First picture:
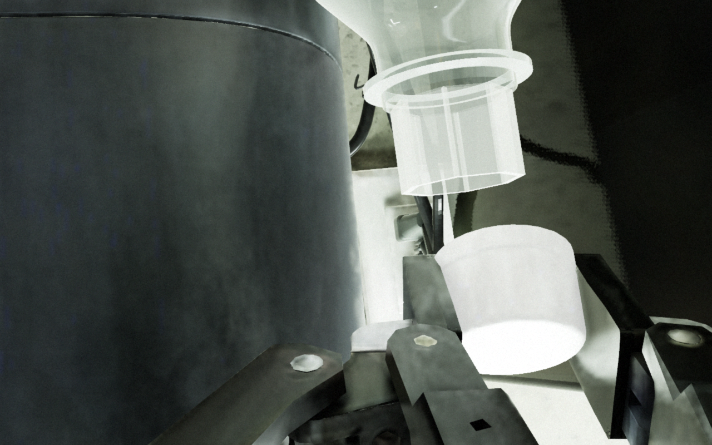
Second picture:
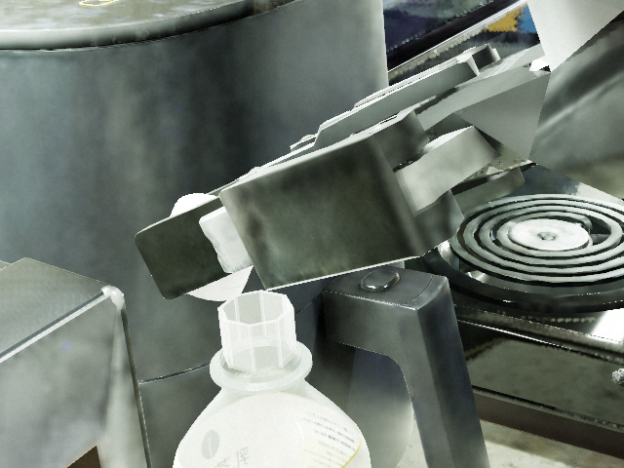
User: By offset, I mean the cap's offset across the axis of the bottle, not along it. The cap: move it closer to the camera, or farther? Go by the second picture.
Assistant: Farther
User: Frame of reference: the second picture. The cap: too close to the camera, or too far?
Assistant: Too close
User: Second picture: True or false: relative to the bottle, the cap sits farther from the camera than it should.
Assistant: False
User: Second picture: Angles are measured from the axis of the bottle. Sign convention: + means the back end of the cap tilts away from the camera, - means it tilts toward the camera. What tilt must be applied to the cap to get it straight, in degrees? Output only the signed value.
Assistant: +7
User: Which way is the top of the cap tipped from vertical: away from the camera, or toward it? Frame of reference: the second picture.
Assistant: toward
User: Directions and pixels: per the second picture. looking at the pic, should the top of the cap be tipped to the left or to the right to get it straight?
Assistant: left
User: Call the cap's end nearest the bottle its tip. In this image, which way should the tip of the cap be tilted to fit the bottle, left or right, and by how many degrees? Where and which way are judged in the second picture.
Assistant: Right, 27 degrees
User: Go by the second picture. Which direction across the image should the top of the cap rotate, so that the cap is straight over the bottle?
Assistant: Left
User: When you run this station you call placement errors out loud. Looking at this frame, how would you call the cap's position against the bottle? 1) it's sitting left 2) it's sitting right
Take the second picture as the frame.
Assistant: 1
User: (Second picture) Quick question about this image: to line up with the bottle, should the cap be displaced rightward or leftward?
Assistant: It should be displaced rightward.
